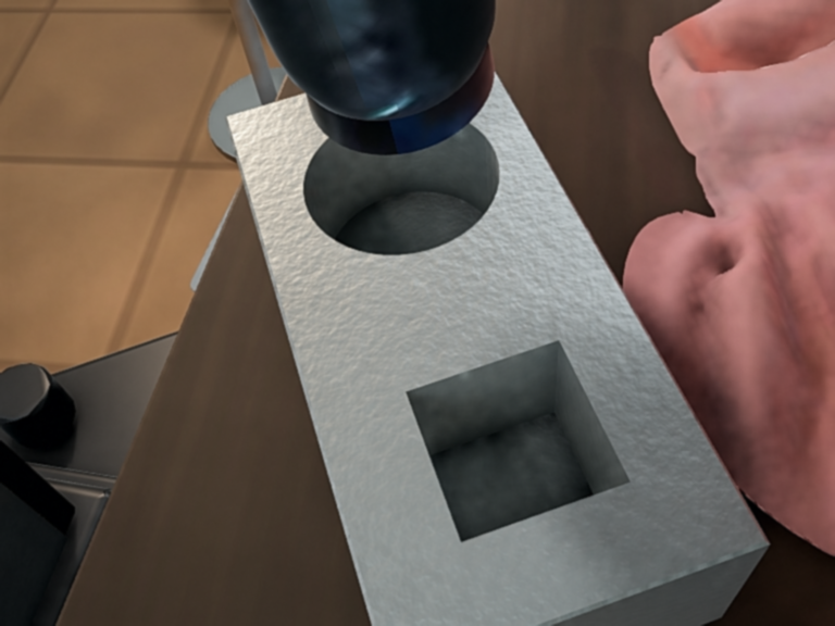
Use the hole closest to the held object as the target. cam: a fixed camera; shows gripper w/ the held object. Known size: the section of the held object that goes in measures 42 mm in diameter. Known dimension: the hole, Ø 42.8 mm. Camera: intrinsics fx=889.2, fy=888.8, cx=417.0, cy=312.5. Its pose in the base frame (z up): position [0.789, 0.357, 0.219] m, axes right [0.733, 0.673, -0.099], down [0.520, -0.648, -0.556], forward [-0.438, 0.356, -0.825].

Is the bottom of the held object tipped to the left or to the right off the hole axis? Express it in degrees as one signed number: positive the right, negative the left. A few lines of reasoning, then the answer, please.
Bottom at x=400, y=83
10 mm back along its center line: x=390, y=46
If it were straight, that would be at x=394, y=42
The difference has a component of 4.5 px to the left
At about 5.34 px/mm, that's 4.5 / 5.34 = 0.8 mm
Its tail end leans asin(0.8 / 10) = 5° that way, so its bottom points to the right
Final answer: 5
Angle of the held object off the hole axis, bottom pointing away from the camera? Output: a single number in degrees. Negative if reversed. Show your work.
If it were straight, the held object would be seen about 49° from end-on
It's seen about 44° from end-on
Its tail end leans 49 - 44 = 5° nearer to the camera, so its bottom points further from the camera
Final answer: 5
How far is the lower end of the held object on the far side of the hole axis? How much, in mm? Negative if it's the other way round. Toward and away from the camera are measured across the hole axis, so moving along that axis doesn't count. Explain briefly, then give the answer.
Bottom at x=400, y=83, hole at x=400, y=176
Gap along the axis ≈ 23.5 mm
Pushed straight in, it lands at x=413, y=166
Its miss has a component of 8.6 px further from the camera
Scale that way ≈ 3.37 px/mm
Offset = 8.6 / 3.37 = 2.6 mm
Final answer: 2.6
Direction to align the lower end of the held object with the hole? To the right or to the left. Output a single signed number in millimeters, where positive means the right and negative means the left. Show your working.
Bottom at x=400, y=83, hole at x=400, y=176
Gap along the axis ≈ 23.5 mm
Pushed straight in, it lands at x=413, y=166
Its miss has a component of 14.0 px to the right
Scale that way ≈ 4.59 px/mm
Offset = 14.0 / 4.59 = 3.1 mm
Final answer: -3.1
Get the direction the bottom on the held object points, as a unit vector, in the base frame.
[-0.01, 0.12, -0.99]
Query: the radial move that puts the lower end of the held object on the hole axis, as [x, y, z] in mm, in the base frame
[0.0, -4.0, 0.0]
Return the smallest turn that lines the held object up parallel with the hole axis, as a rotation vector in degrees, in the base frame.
[-7, 0, 0]
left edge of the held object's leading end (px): x=309, y=103
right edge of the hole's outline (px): x=498, y=161
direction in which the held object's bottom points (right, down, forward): [0.17, 0.47, 0.86]
